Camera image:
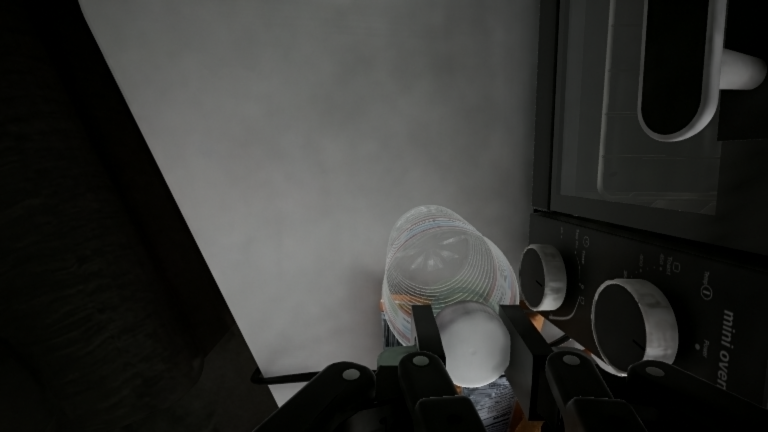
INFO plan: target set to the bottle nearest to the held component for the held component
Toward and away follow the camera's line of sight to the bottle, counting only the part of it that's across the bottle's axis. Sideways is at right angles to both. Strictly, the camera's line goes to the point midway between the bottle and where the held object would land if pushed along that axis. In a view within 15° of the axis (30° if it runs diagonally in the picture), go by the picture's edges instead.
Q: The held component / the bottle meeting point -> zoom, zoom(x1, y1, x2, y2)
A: zoom(390, 260, 520, 390)
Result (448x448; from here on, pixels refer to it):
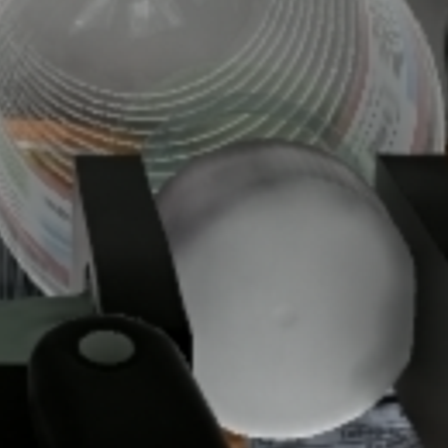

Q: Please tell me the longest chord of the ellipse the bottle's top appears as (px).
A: 255 px

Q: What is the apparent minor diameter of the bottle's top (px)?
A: 239 px

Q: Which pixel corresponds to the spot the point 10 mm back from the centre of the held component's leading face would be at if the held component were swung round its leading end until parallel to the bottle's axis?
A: (279, 305)

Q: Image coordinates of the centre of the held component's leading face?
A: (263, 265)

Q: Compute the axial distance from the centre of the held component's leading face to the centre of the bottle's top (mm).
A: 13.1 mm

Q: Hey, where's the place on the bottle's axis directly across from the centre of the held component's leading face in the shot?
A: (264, 265)

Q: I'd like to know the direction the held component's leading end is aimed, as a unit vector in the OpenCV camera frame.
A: [-0.02, -0.18, 0.98]

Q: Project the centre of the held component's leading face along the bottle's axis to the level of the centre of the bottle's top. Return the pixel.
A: (244, 219)

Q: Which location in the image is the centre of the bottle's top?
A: (245, 219)

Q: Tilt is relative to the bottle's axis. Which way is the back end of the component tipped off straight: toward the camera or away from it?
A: The back end is tipped away from the camera.

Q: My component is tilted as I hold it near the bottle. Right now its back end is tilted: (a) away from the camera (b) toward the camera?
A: a
